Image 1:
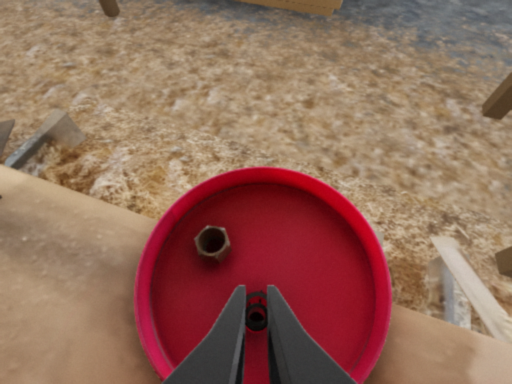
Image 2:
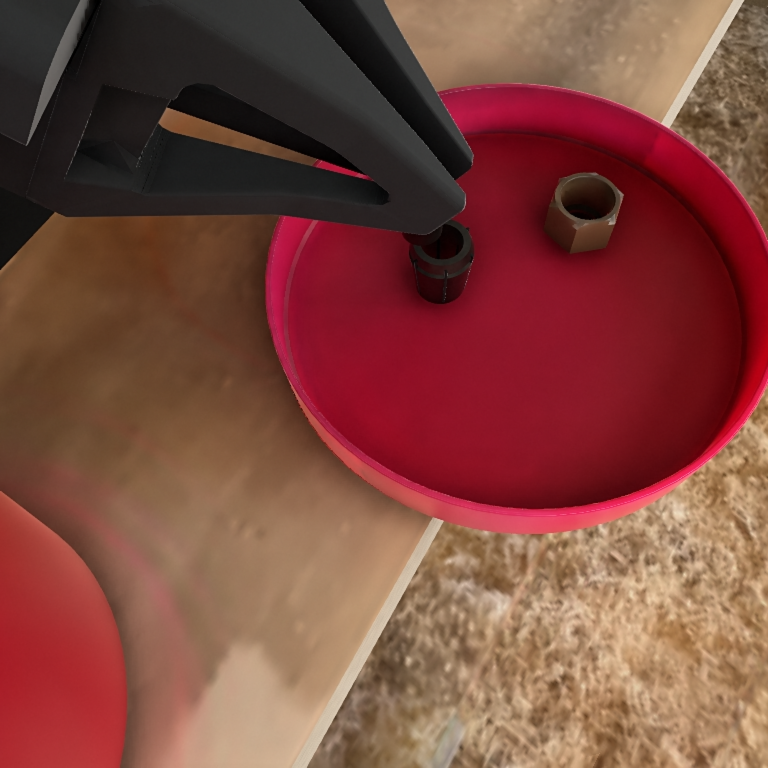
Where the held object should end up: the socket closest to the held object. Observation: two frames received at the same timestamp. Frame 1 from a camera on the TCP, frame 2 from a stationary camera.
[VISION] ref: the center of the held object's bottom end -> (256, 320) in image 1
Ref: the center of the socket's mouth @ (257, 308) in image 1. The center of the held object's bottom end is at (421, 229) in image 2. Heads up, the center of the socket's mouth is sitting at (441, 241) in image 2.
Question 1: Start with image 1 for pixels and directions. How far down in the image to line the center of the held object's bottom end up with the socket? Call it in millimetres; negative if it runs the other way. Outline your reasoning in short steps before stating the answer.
Leading end at (256, 320), socket at (257, 308)
Gap along the axis ≈ 2.9 mm
Pushed straight in, it lands at (256, 321)
Its miss has a component of 12.5 px down in the image
Scale that way ≈ 2.55 px/mm
Offset = 12.5 / 2.55 = 4.9 mm
So: -4.9

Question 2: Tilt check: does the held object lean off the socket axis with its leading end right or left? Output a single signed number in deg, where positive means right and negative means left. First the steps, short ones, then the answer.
Leading end at (256, 320)
10 mm back along its center line: (256, 318)
If it were straight, that would be at (255, 317)
The difference has a component of 0.6 px right
At about 2.62 px/mm, that's 0.6 / 2.62 = 0.2 mm
Its upper end leans asin(0.2 / 10) = 1° that way, so its leading end points left
So: -1

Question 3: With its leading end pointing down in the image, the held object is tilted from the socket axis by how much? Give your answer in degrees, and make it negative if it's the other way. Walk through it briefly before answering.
Leading end at (256, 320)
10 mm back along its center line: (256, 318)
If it were straight, that would be at (255, 317)
The difference has a component of 0.4 px down in the image
At about 2.86 px/mm, that's 0.4 / 2.86 = 0.1 mm
Its upper end leans asin(0.1 / 10) = 1° that way, so its leading end points up in the image
So: -1
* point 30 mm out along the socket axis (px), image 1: (256, 295)
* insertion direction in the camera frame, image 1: [0.02, 0.51, 0.86]
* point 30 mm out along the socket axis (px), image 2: (446, 149)
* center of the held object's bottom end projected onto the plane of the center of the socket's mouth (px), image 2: (421, 237)
